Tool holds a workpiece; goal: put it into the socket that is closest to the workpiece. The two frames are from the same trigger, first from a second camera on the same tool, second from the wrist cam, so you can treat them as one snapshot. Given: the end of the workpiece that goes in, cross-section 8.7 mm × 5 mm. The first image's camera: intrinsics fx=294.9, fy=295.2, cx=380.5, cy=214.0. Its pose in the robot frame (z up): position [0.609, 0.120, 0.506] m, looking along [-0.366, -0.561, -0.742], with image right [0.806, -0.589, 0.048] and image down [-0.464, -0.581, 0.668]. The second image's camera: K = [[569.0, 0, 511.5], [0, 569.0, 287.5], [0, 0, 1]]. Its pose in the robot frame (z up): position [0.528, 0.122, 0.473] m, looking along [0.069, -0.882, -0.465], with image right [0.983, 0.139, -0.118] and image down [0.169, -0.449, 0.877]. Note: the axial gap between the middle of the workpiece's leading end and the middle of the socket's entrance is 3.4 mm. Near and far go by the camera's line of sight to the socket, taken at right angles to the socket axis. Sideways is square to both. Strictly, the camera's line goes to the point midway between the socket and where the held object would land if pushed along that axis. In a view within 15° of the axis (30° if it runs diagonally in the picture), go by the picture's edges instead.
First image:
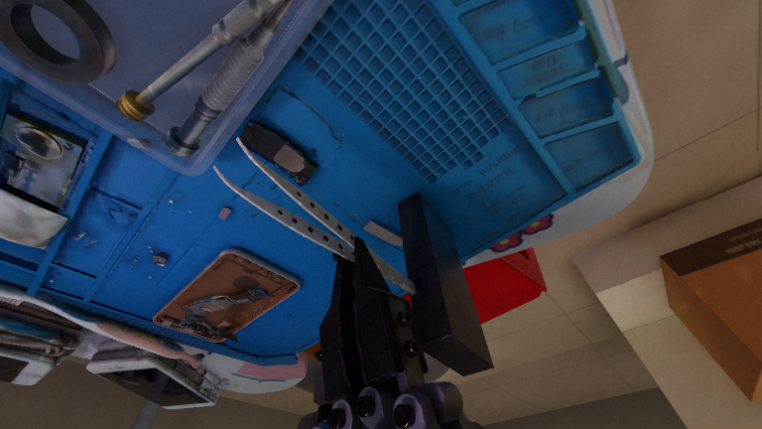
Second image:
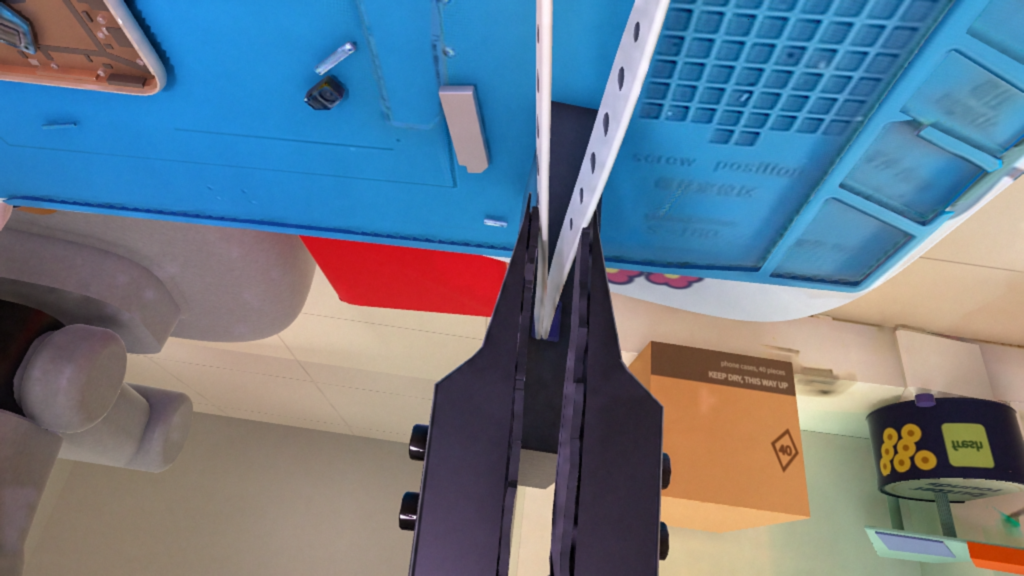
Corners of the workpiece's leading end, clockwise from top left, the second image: [533, 311], [545, 311], [547, 339], [535, 339]
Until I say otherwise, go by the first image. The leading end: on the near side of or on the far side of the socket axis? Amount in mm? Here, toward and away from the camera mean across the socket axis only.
2 mm to the near side
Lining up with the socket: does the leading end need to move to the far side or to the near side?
Far side
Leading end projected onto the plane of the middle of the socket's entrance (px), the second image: [538, 330]
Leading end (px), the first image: [412, 288]
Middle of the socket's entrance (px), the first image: [418, 284]
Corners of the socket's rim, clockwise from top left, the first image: [412, 279], [421, 275], [424, 290], [415, 293]
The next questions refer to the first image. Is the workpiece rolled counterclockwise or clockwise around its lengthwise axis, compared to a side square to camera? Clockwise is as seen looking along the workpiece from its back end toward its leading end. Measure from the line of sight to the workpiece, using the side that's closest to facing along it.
Clockwise
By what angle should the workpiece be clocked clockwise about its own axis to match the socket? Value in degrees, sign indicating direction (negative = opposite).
9
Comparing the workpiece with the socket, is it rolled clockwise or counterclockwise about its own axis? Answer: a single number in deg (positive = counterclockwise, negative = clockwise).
9
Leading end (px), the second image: [540, 325]
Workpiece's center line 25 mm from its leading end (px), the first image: [381, 267]
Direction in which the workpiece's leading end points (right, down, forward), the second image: [-0.04, 0.49, 0.87]
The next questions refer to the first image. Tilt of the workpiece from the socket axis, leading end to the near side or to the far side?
Near side
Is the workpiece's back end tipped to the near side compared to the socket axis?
No
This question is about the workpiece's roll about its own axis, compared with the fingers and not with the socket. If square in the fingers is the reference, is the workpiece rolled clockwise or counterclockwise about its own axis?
Counterclockwise
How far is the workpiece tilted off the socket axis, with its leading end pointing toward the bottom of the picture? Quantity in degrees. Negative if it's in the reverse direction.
-4
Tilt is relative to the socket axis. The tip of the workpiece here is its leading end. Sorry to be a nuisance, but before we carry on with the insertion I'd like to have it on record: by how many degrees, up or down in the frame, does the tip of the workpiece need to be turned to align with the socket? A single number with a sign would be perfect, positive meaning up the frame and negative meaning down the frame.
-4°
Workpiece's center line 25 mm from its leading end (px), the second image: [550, 272]
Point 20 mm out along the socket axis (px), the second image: [564, 282]
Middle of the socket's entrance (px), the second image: [546, 318]
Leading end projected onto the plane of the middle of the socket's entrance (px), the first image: [416, 291]
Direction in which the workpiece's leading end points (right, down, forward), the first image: [0.67, 0.55, 0.50]
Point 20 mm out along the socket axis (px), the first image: [398, 267]
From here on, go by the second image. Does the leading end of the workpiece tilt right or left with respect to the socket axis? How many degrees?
6 degrees right
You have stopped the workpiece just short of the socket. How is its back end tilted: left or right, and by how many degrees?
Left, 6°
